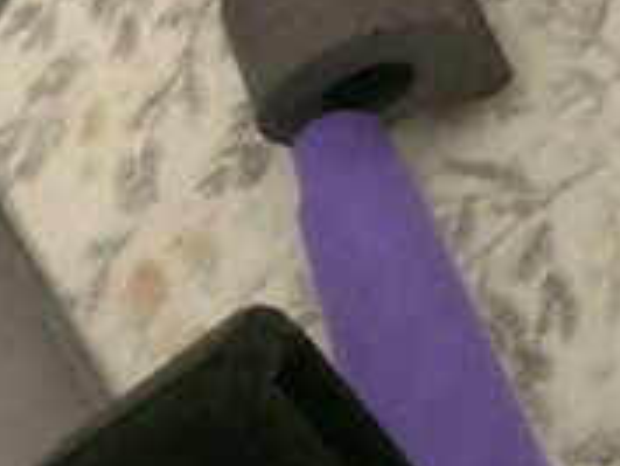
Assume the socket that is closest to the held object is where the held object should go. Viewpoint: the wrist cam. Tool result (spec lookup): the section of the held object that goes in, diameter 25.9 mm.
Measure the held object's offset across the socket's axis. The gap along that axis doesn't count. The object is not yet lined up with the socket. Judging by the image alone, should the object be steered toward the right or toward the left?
Toward the right
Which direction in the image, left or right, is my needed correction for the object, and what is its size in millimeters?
Right, 12.2 mm
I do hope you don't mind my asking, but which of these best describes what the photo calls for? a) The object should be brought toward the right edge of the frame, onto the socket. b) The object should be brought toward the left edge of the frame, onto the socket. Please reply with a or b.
a
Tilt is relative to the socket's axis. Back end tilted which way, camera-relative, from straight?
Toward the camera.
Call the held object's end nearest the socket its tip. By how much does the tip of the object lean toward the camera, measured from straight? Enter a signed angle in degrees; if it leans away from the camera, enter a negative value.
-20.3°
